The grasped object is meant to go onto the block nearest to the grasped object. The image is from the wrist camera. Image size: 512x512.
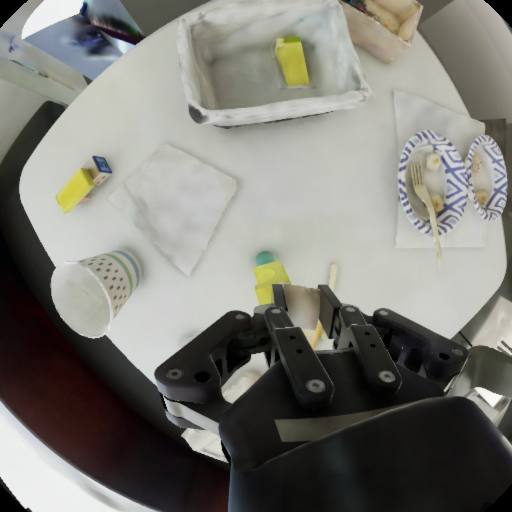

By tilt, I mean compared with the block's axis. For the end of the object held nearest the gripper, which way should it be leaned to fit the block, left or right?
left
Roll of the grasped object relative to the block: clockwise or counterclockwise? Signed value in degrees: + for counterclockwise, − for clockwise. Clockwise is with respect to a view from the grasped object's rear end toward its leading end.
-27
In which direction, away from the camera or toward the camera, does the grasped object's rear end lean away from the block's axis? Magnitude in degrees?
Toward, 18°
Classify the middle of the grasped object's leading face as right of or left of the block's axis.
Right
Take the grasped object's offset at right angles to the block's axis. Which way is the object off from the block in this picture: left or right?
right
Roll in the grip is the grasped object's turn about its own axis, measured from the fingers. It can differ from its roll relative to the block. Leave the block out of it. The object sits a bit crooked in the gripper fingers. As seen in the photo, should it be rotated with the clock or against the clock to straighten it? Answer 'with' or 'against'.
against
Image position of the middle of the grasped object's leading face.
(293, 302)
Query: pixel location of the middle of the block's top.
(276, 301)
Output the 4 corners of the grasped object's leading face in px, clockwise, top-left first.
(279, 281), (313, 288), (306, 322), (272, 316)
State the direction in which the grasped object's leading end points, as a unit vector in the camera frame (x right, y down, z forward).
[-0.02, 0.07, 1.00]
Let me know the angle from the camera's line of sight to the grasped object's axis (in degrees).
12°
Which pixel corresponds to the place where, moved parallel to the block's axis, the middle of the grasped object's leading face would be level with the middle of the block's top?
(291, 298)
